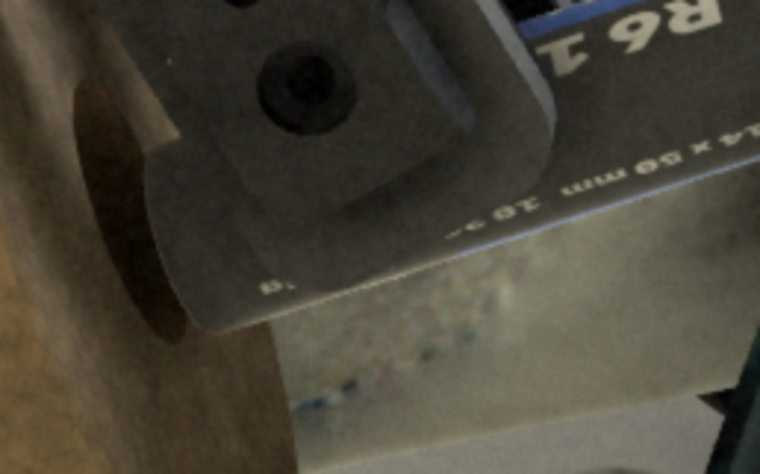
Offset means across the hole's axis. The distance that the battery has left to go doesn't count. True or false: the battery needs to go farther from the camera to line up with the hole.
True

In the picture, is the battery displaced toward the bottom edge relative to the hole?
Yes

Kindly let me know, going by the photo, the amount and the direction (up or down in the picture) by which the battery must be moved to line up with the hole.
Up, 3.2 mm
